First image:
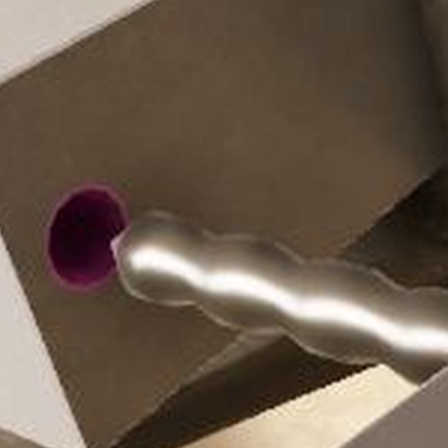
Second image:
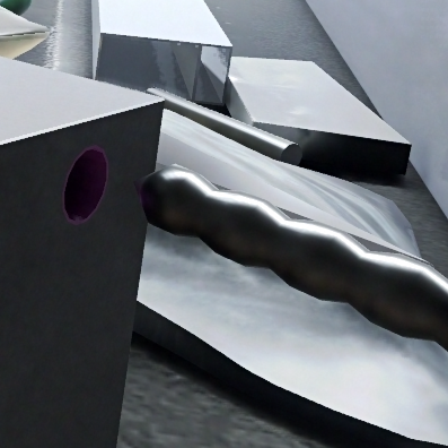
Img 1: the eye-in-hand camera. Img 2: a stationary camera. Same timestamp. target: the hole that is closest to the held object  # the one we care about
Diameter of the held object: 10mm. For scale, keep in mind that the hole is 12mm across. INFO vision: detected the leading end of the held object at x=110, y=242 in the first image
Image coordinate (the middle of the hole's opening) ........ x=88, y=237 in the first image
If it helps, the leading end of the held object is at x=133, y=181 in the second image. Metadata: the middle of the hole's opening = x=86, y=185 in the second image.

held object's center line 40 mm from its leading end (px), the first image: x=410, y=331
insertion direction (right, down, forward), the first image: [-0.80, -0.22, 0.56]
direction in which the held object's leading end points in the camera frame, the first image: [-0.84, -0.25, 0.48]
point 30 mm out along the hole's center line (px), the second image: x=261, y=241
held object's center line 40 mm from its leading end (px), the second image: x=373, y=283
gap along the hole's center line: 7.1 mm
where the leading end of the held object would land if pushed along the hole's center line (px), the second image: x=94, y=169
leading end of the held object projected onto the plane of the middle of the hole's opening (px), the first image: x=69, y=231

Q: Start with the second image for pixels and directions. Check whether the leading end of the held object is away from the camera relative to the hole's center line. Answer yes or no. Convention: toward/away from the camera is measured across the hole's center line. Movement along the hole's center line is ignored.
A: yes

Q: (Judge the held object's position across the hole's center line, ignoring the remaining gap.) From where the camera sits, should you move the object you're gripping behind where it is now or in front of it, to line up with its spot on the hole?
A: In front

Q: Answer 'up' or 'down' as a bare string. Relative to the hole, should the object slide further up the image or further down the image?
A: down

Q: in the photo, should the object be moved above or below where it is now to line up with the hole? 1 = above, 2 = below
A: 2

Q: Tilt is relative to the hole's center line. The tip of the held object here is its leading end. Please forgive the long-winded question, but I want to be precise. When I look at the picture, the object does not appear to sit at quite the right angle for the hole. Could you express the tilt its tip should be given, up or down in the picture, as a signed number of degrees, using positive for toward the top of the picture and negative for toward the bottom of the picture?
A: -5°

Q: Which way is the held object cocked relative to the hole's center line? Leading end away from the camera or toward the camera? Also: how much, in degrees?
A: away, 3°
